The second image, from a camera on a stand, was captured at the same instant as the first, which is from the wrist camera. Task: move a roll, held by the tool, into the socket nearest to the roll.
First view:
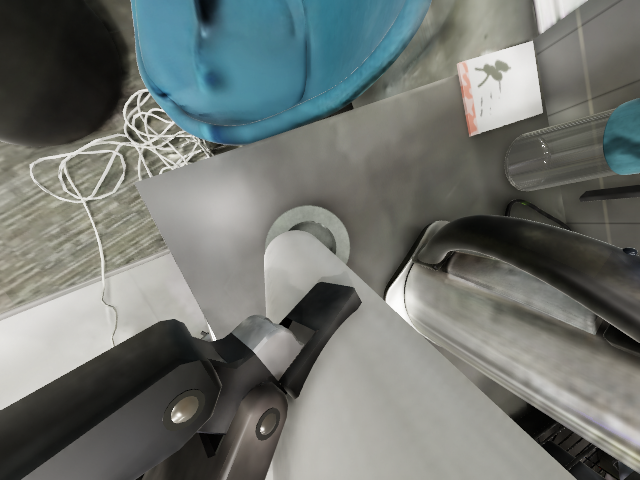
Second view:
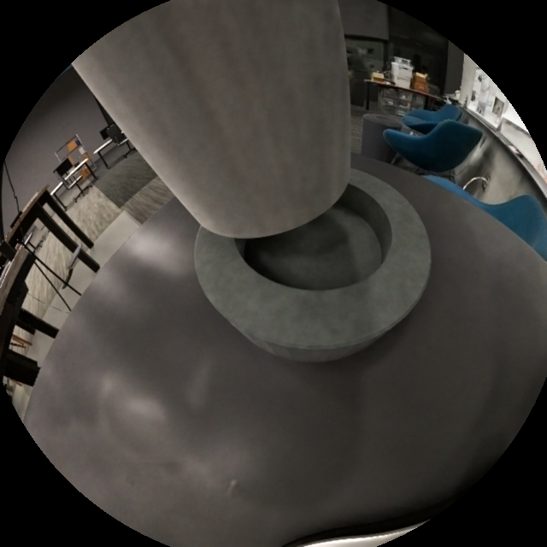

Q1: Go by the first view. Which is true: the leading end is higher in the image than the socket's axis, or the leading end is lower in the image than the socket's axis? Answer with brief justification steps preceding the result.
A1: Leading end at [295, 259], socket at [309, 248]
Gap along the axis ≈ 17.6 mm
Pushed straight in, it lands at [293, 256]
Its miss has a component of 7.2 px toward the bottom of the picture
Scale that way ≈ 0.84 px/mm
Offset = 7.2 / 0.84 = 8.6 mm
Final answer: lower
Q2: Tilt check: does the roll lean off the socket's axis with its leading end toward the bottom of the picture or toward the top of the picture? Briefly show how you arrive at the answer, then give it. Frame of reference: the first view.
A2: Leading end at [295, 259]
50 mm back along its center line: [304, 279]
If it were straight, that would be at [300, 270]
The difference has a component of 9.6 px toward the bottom of the picture
At about 1.17 px/mm, that's 9.6 / 1.17 = 8.2 mm
Its tail end leans asin(8.2 / 50) = 9° that way, so its leading end points toward the top of the picture
Final answer: up
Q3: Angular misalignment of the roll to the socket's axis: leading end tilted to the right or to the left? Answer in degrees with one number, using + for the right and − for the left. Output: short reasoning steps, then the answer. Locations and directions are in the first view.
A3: Leading end at [295, 259]
50 mm back along its center line: [304, 279]
If it were straight, that would be at [300, 270]
The difference has a component of 4.6 px to the right
At about 1.19 px/mm, that's 4.6 / 1.19 = 3.9 mm
Its tail end leans asin(3.9 / 50) = 4° that way, so its leading end points to the left
Final answer: -4
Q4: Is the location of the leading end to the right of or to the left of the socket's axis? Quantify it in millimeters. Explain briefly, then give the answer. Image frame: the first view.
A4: Leading end at [295, 259], socket at [309, 248]
Gap along the axis ≈ 17.6 mm
Pushed straight in, it lands at [293, 256]
Its miss has a component of 15.7 px to the left
Scale that way ≈ 0.85 px/mm
Offset = 15.7 / 0.85 = 18.5 mm
Final answer: 18.5 mm left
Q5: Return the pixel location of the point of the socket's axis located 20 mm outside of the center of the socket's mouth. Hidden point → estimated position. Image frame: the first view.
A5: [312, 251]
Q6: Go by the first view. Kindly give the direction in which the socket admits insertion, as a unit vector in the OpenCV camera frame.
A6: [-0.21, -0.09, 0.97]
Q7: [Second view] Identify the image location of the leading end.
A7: [264, 171]
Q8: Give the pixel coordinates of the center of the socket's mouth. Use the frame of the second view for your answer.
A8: [312, 218]
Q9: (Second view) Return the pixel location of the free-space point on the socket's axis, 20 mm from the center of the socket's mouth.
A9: [311, 175]
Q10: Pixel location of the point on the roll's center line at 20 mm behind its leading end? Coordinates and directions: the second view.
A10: [248, 129]
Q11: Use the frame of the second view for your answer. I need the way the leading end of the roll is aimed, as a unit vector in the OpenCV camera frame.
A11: [0.25, 0.38, 0.89]
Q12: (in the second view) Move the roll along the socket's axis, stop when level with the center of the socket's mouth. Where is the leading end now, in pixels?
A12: [271, 204]
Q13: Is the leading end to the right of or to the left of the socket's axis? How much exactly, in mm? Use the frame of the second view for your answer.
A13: 16.8 mm left
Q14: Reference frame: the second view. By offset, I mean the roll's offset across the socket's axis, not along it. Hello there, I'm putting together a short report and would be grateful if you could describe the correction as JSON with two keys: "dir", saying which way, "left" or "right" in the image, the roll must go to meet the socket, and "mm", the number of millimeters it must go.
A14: {"dir": "right", "mm": 16.8}
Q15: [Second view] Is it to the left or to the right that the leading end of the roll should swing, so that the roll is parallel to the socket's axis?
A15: left
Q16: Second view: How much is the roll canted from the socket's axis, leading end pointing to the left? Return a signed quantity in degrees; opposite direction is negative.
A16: -6
